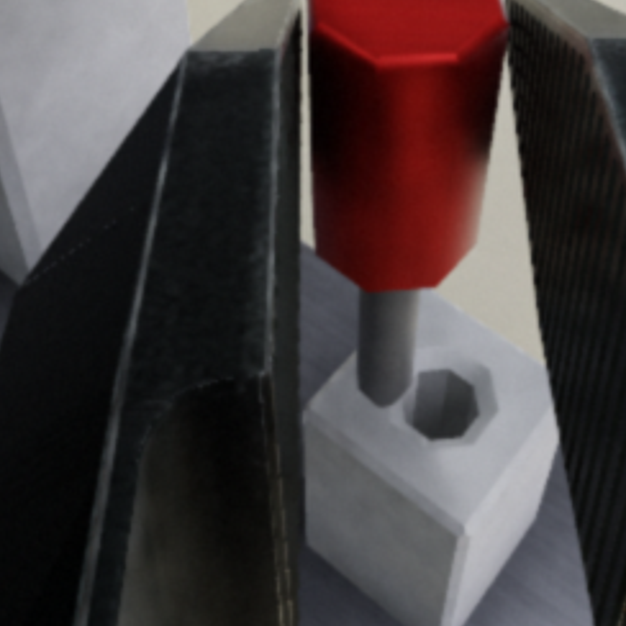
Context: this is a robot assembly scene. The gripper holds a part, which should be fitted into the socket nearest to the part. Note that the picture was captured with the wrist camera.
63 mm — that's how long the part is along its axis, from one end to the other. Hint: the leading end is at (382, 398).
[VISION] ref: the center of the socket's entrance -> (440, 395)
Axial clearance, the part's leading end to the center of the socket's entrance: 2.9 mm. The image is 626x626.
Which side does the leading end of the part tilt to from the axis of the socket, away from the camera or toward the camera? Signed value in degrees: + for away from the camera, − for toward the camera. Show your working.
Leading end at (382, 398)
50 mm back along its center line: (399, 107)
If it were straight, that would be at (406, 97)
The difference has a component of 10.5 px toward the camera
At about 8.56 px/mm, that's 10.5 / 8.56 = 1.2 mm
Its back end leans asin(1.2 / 50) = 1° that way, so its leading end points away from the camera
So: 1
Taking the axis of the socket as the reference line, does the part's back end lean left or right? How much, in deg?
0°
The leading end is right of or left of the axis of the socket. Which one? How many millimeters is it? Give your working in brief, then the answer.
Leading end at (382, 398), socket at (440, 395)
Gap along the axis ≈ 2.9 mm
Pushed straight in, it lands at (381, 410)
Its miss has a component of 56.8 px left
Scale that way ≈ 8.48 px/mm
Offset = 56.8 / 8.48 = 6.7 mm
So: left, 6.7 mm
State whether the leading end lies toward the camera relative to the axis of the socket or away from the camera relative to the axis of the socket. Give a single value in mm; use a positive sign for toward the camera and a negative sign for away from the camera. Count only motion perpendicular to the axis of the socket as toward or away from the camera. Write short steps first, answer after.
Leading end at (382, 398), socket at (440, 395)
Gap along the axis ≈ 2.9 mm
Pushed straight in, it lands at (381, 410)
Its miss has a component of 23.4 px toward the camera
Scale that way ≈ 7.8 px/mm
Offset = 23.4 / 7.8 = 3.0 mm
So: 3.0
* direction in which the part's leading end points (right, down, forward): [-0.03, 0.72, 0.69]
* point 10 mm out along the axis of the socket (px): (447, 349)
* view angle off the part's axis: 28°
